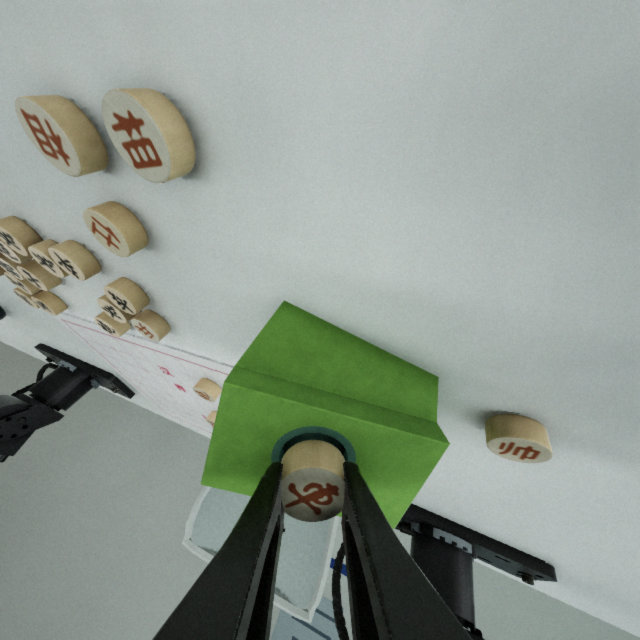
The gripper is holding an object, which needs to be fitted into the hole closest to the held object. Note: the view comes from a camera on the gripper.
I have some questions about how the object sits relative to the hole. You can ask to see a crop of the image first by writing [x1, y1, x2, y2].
[280, 390, 400, 510]
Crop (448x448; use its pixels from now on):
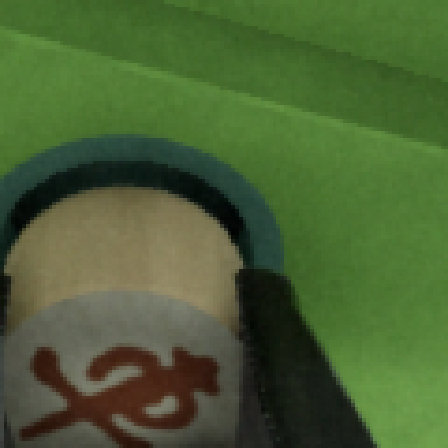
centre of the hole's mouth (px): (125, 261)
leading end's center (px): (124, 278)
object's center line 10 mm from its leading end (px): (122, 371)
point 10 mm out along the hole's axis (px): (122, 352)
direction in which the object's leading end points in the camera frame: [-0.01, -0.29, 0.96]
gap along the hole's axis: 2.8 mm
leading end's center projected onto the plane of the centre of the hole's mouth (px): (125, 254)
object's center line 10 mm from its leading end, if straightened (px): (120, 375)
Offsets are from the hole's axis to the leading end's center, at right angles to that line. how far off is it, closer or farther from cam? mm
closer, 1.0 mm
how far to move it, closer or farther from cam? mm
farther, 1.0 mm
